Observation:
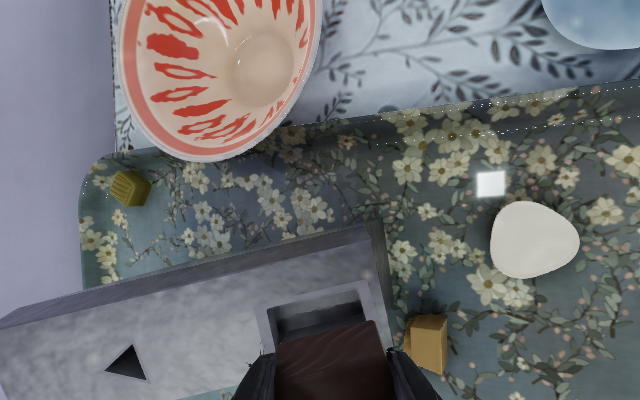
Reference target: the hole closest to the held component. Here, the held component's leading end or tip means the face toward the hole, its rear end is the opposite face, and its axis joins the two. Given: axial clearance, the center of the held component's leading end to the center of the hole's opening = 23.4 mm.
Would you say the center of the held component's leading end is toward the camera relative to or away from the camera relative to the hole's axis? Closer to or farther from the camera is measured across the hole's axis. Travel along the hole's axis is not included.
toward
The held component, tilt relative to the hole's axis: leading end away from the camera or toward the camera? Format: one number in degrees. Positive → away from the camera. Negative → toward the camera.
3
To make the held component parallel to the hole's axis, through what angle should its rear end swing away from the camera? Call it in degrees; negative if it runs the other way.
3
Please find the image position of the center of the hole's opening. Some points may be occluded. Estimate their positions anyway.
[316, 319]
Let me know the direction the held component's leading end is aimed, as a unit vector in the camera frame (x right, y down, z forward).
[0.02, -0.14, 0.99]
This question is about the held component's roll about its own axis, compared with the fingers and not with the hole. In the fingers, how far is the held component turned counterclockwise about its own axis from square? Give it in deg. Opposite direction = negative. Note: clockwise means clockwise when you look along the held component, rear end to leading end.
14
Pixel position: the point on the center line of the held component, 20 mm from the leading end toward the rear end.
[332, 393]
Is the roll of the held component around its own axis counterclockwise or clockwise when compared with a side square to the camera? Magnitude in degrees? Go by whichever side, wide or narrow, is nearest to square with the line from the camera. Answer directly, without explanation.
counterclockwise, 14 deg
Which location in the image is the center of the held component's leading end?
[331, 349]
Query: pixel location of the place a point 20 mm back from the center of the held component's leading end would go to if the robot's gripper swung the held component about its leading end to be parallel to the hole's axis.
[336, 397]
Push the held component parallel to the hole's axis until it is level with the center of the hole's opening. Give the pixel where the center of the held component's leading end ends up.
[326, 311]
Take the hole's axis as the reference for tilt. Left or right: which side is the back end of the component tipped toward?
Left
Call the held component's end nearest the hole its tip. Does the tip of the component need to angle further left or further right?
Further left
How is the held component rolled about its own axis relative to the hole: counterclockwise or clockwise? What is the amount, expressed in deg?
counterclockwise, 3 deg
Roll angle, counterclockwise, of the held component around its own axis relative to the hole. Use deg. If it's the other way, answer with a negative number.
3
